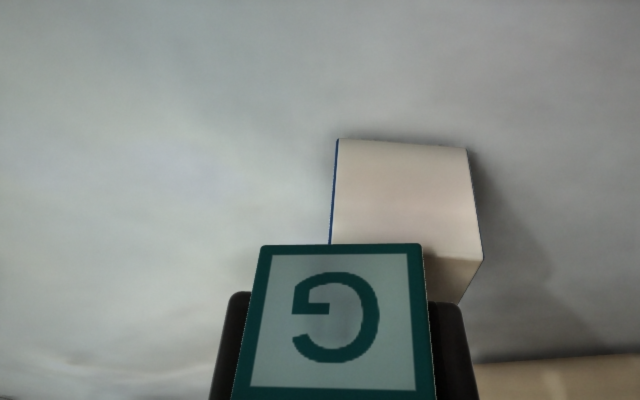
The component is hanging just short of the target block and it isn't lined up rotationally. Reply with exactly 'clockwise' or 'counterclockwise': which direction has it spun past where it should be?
counterclockwise
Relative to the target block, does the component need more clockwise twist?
Yes.
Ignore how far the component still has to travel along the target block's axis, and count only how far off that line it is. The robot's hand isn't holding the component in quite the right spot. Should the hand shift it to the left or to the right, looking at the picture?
It should shift it to the right.
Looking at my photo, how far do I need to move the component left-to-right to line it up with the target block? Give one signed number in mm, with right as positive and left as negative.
+10 mm
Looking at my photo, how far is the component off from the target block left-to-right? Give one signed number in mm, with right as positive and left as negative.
-10 mm
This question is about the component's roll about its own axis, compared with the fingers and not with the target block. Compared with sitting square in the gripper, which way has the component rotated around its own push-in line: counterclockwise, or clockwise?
It has rotated counterclockwise, by 8.4 degrees.
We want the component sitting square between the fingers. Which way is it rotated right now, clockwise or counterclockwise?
Right now it's rotated counterclockwise, by 8.4°.
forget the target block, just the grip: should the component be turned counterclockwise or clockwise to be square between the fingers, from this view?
clockwise
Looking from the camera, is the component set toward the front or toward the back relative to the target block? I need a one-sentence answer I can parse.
It is set toward the front.
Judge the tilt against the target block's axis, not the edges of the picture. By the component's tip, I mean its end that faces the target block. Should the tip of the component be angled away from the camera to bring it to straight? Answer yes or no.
no
